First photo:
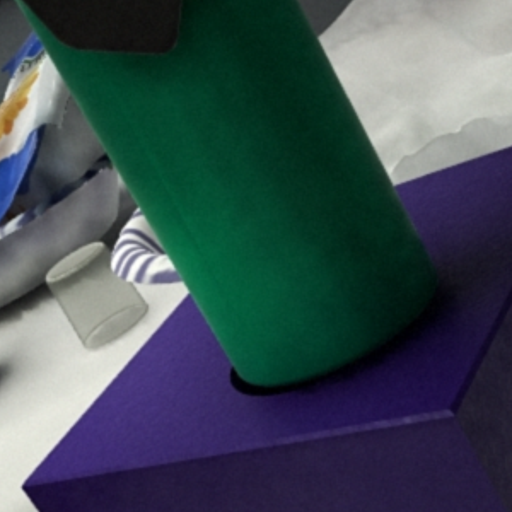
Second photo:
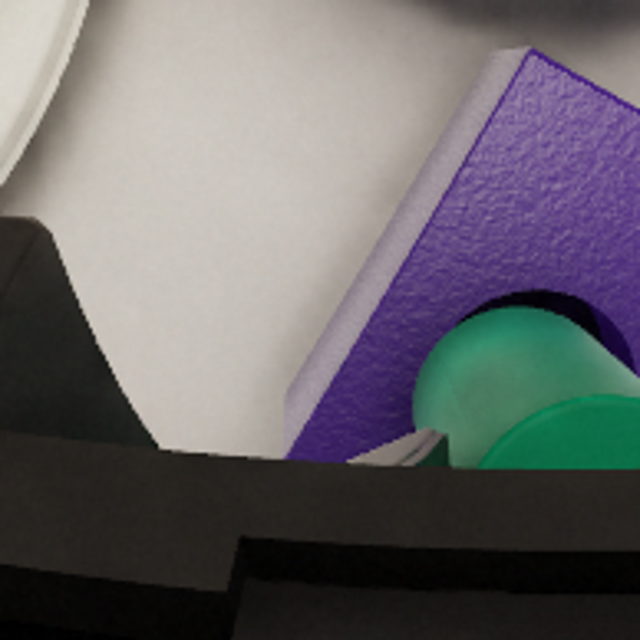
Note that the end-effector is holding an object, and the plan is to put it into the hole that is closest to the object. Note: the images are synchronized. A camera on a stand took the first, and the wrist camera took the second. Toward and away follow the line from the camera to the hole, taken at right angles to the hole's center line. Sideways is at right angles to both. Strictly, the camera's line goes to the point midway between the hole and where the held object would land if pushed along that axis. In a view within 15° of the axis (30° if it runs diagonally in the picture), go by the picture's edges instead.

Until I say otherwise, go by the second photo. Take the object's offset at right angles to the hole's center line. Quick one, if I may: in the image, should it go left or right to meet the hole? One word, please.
right
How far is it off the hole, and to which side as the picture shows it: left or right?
3.4 mm to the left
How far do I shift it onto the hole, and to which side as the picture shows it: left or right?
3.4 mm to the right
